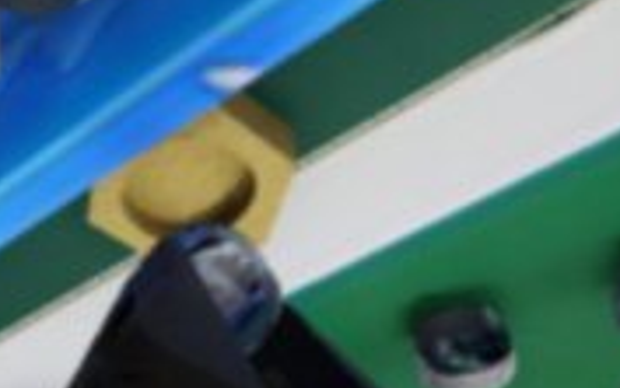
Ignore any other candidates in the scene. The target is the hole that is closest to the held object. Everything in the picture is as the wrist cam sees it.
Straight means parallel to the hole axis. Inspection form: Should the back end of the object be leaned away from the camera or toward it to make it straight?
The back end should be leaned 21° away from the camera.

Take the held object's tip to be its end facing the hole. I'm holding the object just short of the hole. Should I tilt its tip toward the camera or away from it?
Toward the camera.

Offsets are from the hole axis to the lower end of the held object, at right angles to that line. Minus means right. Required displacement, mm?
2.5 mm

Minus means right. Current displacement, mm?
-2.5 mm

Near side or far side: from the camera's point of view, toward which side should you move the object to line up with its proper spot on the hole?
Far side

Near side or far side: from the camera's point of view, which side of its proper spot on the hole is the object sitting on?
Near side

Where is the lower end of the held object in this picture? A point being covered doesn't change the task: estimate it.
(200,286)

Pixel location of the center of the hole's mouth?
(187,194)

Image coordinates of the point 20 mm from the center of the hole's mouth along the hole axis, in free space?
(188,254)

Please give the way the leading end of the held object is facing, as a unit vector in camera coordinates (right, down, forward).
[-0.14, -0.49, 0.86]

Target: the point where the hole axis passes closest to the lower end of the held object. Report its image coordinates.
(188,315)

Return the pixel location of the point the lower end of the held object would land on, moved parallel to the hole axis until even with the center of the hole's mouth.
(198,165)

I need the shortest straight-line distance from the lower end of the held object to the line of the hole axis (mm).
9.4 mm
